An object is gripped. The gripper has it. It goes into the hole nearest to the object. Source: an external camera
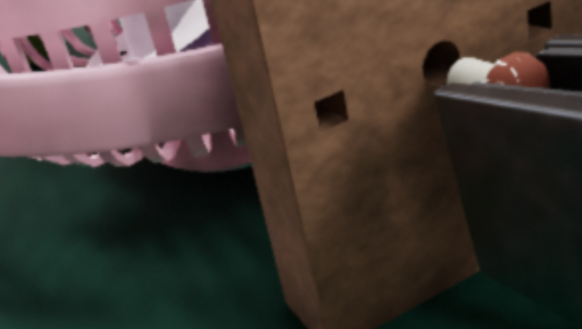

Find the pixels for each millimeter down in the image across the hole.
6.1
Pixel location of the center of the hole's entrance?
(441, 63)
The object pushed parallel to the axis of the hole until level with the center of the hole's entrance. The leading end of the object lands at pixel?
(443, 70)
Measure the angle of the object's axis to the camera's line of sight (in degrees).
49
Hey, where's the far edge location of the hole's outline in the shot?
(457, 68)
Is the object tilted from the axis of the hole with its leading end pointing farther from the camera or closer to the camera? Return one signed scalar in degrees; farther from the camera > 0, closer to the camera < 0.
0
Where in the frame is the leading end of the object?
(463, 77)
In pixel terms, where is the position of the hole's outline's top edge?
(449, 41)
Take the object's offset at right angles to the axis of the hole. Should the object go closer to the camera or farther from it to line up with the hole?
Closer
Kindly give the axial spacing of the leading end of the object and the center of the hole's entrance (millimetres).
4
